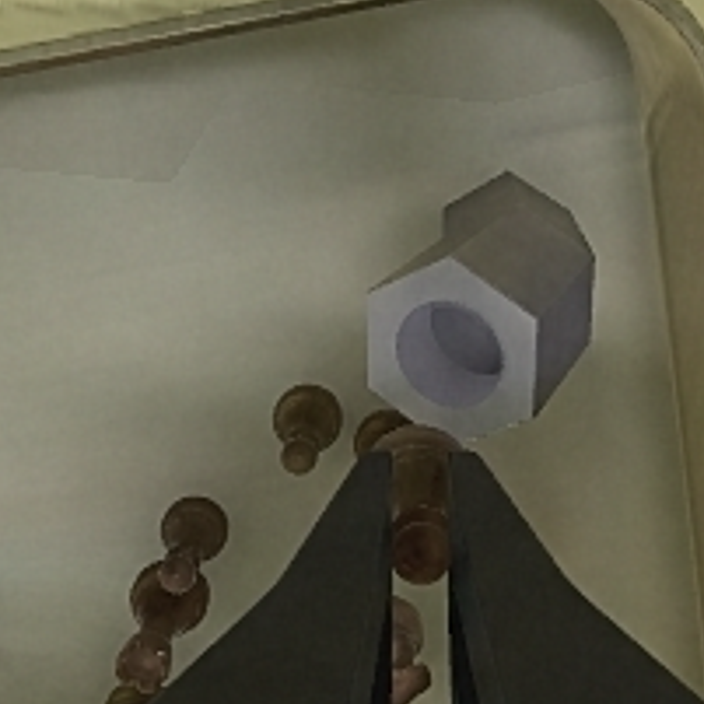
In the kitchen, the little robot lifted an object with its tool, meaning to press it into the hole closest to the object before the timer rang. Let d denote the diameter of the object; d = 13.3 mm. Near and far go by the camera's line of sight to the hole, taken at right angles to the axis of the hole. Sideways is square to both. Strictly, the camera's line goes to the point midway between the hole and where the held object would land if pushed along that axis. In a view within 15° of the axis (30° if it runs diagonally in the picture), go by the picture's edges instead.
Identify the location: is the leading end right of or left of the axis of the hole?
right
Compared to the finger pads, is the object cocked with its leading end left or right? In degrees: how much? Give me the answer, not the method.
right, 0.5°
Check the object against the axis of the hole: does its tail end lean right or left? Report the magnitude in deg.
right, 18.6°
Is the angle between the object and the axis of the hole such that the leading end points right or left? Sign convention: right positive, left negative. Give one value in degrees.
-18.6
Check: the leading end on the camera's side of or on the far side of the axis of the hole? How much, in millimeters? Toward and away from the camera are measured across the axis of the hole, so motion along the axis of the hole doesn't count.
far side, 5.1 mm
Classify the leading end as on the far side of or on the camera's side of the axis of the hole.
far side
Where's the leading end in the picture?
[418, 471]
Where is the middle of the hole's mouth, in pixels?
[448, 355]
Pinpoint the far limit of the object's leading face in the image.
[387, 509]
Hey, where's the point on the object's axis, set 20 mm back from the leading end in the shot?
[418, 567]
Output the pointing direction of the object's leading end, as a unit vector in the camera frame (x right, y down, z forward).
[0.01, -0.33, 0.94]
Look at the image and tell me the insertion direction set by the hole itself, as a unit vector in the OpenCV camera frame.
[0.40, -0.29, 0.87]
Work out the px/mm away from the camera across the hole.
6.3
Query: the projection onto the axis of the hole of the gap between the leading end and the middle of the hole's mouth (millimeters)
16.4 mm
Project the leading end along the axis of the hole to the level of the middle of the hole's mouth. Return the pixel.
[466, 416]
